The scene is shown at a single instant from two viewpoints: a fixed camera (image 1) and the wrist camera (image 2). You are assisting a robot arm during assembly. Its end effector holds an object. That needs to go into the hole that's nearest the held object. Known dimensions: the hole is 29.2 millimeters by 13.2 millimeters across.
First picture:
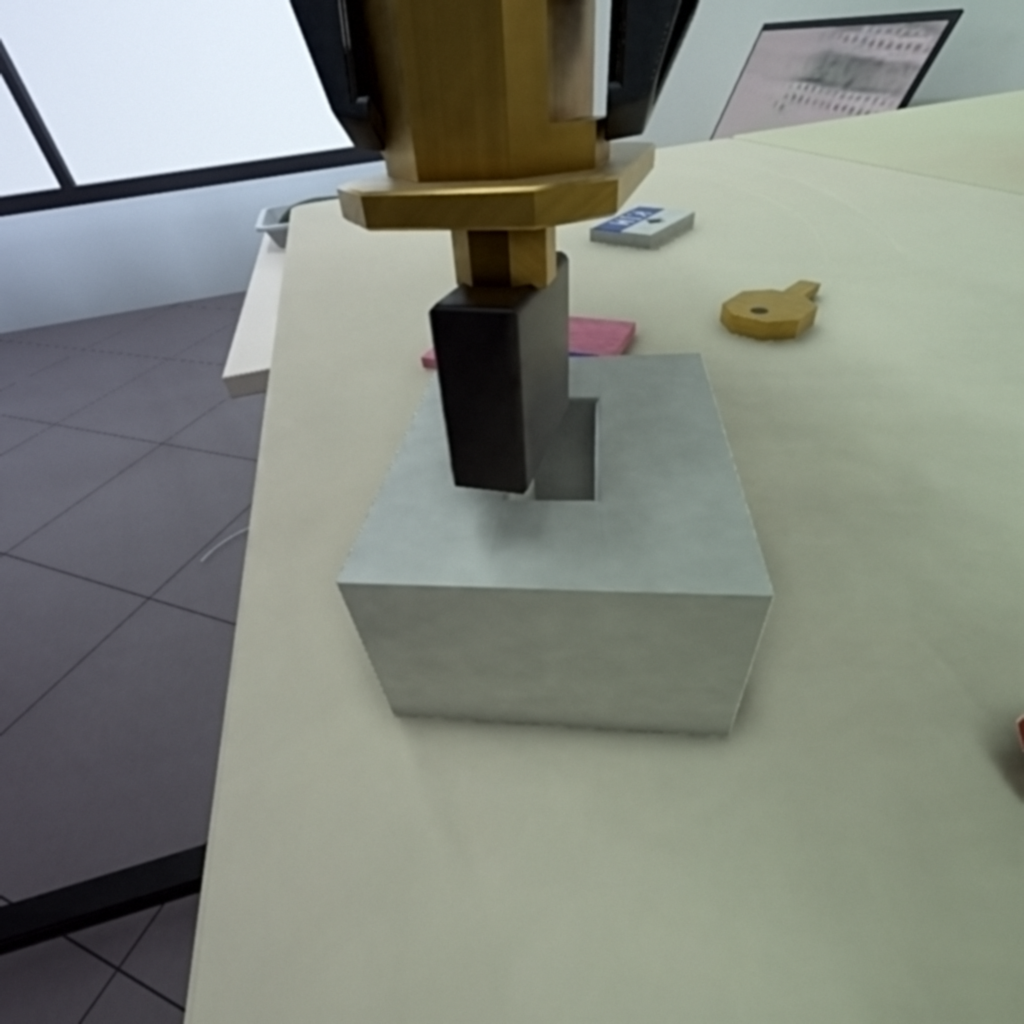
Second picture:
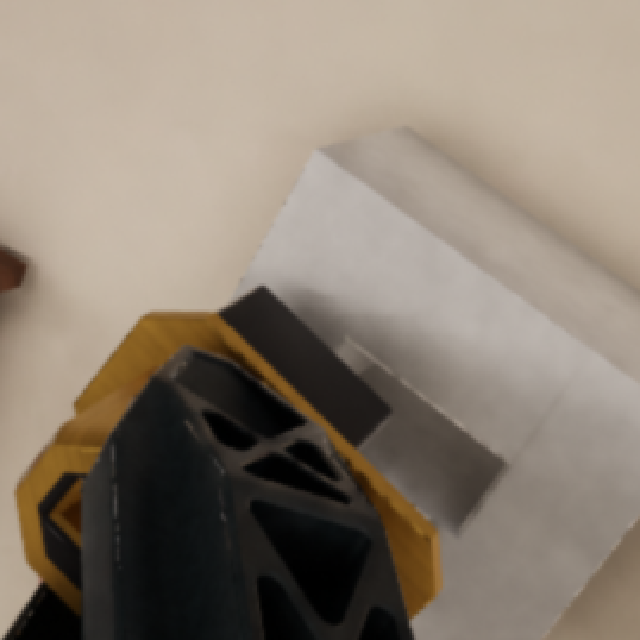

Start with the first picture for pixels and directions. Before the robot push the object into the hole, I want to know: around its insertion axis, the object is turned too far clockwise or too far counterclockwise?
Too far clockwise
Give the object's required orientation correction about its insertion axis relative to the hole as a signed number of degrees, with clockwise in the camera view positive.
-9.7°
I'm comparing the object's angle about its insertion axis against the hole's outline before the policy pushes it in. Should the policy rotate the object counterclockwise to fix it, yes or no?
Yes.
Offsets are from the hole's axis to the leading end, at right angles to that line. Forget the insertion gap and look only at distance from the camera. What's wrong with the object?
Too close to the camera.
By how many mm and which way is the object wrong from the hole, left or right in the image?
6.3 mm left
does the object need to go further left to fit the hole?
no
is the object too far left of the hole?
yes
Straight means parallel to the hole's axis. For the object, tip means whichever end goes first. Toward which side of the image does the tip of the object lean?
Left
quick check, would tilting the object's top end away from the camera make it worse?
yes
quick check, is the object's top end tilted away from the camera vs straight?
yes
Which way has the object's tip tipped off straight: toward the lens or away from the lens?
Toward the lens, by 4.3°.
